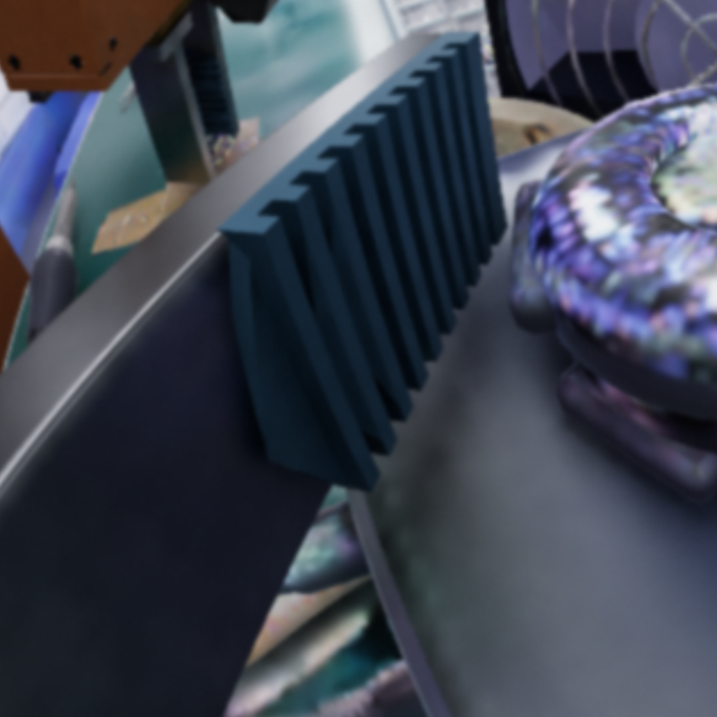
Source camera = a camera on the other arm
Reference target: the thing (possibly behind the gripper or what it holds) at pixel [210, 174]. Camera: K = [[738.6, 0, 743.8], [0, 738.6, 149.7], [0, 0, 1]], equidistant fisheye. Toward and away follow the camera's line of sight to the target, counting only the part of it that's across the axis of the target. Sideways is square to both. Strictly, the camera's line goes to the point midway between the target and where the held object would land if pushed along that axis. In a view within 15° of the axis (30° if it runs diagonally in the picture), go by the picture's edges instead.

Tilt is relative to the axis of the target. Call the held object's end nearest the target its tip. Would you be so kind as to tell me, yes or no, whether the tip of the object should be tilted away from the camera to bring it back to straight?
No
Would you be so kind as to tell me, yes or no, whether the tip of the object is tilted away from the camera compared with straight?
Yes
